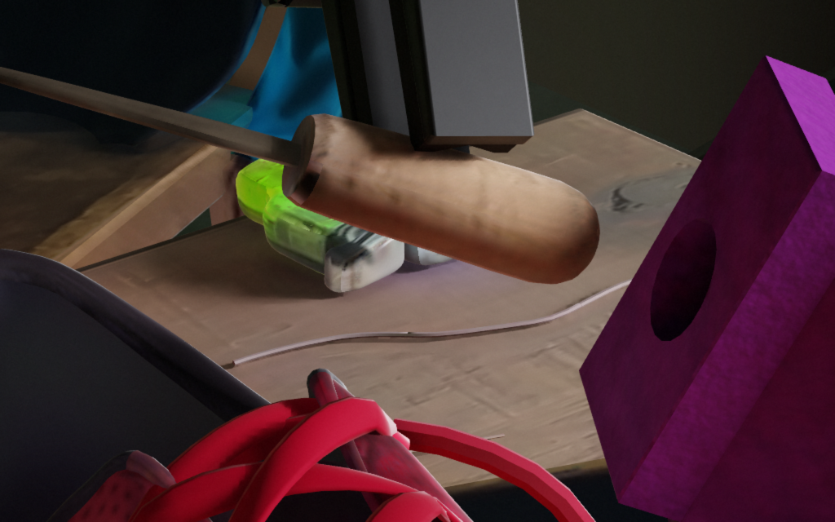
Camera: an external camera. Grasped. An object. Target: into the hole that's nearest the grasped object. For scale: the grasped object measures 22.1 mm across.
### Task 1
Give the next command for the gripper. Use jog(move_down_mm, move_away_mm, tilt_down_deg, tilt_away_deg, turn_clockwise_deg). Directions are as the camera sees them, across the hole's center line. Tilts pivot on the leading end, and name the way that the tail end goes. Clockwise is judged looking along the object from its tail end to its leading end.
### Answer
jog(0.4, -0.3, -2, 1, 0)
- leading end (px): (590, 245)
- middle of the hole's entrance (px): (682, 279)
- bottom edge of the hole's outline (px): (661, 340)
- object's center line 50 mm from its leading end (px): (376, 179)
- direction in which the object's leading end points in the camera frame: [0.90, 0.27, 0.33]
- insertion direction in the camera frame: [0.90, 0.30, 0.32]
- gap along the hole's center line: 22.7 mm
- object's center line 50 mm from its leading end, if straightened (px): (377, 172)
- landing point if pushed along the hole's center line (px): (682, 277)
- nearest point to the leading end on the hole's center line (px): (590, 247)
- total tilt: 2°
